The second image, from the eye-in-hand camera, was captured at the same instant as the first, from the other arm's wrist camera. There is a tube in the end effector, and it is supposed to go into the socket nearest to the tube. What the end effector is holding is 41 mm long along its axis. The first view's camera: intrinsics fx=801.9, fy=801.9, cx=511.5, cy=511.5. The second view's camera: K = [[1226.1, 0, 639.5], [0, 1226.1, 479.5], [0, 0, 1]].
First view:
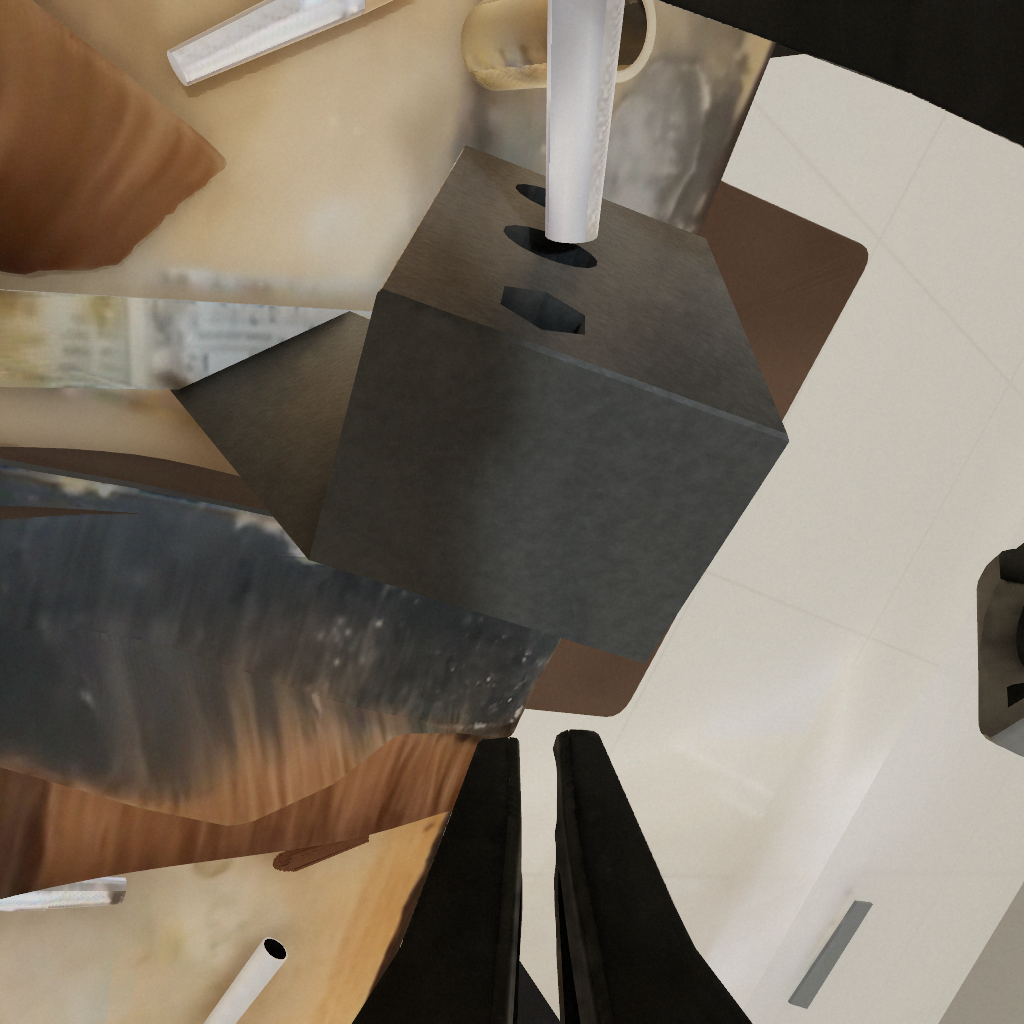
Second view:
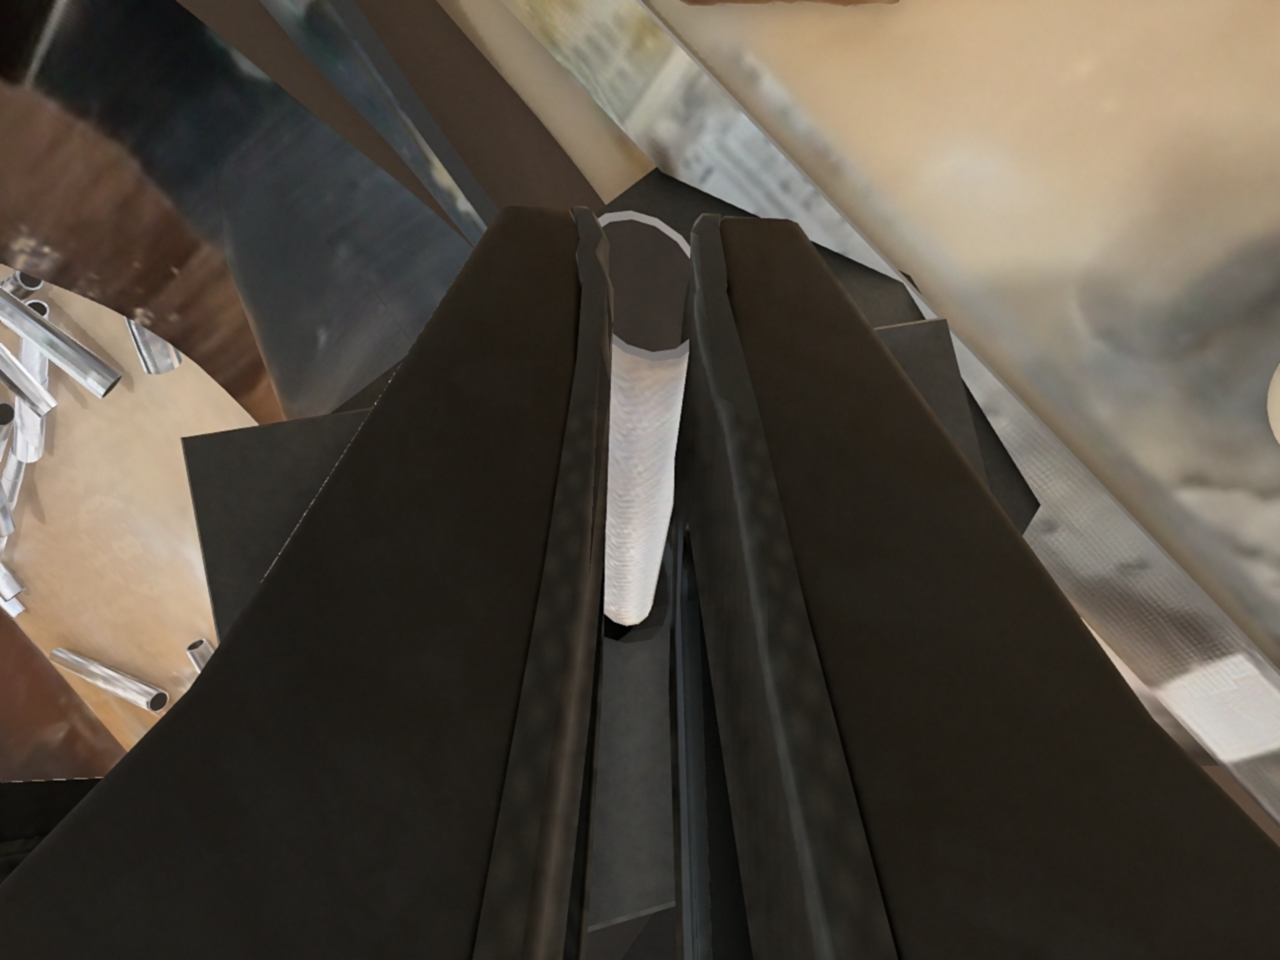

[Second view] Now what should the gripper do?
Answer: Tilt the tube's back end 18.9 deg down in the image and 7.3 deg away from the camera, pivoting on its leading end. Then push it straight in.
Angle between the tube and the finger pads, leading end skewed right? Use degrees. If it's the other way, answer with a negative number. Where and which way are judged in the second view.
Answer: -0.1
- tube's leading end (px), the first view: (571, 236)
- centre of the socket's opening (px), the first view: (551, 246)
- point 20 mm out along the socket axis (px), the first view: (615, 75)
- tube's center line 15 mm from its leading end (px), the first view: (579, 105)
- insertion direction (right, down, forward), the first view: [-0.33, 0.76, 0.56]
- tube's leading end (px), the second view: (621, 587)
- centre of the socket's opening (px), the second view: (621, 564)
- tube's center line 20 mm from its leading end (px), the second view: (628, 476)
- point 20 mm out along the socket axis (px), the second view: (702, 532)
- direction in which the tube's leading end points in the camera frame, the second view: [-0.04, 0.42, 0.91]
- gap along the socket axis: 2.3 mm
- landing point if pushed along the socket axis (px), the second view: (614, 589)
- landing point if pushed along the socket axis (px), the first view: (564, 254)
